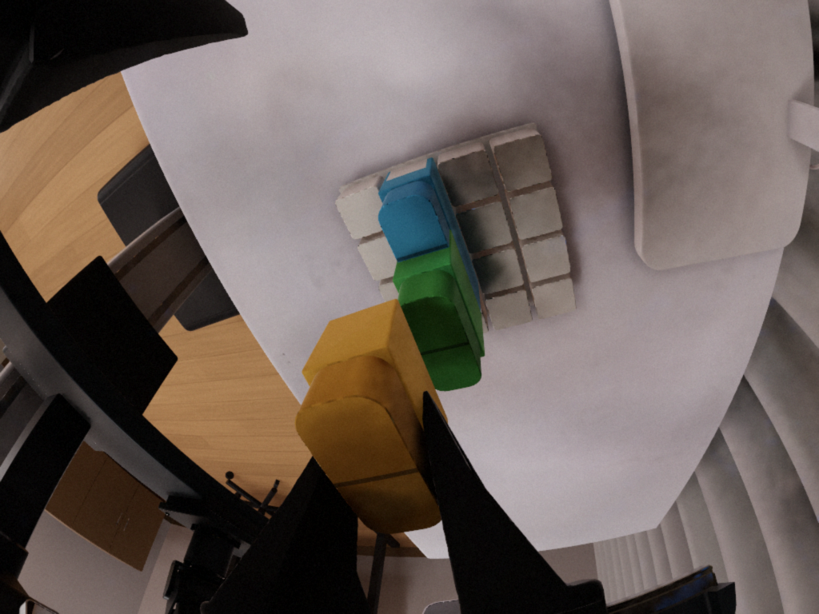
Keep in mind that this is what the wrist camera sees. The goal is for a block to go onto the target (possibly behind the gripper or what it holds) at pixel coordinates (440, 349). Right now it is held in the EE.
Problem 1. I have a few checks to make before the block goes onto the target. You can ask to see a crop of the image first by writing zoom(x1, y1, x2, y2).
zoom(250, 210, 590, 550)
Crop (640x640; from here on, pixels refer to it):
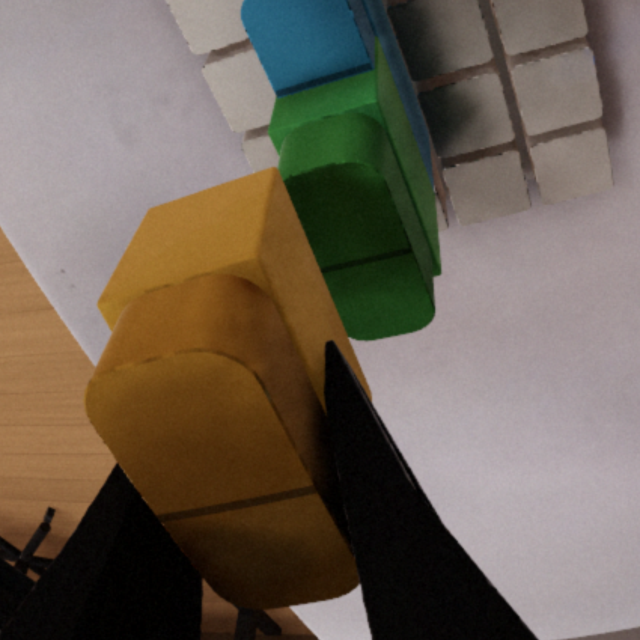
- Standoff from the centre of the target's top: 22.7 mm
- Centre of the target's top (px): (358, 262)
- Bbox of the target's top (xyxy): [271, 163, 435, 341]
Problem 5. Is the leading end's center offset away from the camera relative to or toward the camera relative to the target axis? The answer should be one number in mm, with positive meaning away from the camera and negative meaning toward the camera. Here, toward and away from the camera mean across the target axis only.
-4.1
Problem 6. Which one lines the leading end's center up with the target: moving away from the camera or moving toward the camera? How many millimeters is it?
Away, 4.1 mm
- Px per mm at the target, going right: 4.0
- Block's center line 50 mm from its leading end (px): (237, 472)
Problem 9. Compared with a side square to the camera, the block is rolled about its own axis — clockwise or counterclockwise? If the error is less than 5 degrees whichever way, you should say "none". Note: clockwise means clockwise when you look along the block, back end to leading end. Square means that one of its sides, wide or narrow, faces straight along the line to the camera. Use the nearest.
Counterclockwise
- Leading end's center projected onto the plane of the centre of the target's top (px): (277, 241)
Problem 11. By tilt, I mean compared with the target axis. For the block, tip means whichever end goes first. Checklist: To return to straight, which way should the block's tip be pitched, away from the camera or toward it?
The tip should be pitched 14.3° toward the camera.
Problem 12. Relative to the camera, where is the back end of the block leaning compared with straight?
Toward the camera
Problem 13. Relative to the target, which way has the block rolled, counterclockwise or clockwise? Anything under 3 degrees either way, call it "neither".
neither
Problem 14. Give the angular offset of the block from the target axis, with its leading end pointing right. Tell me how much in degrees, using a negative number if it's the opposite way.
-1.3
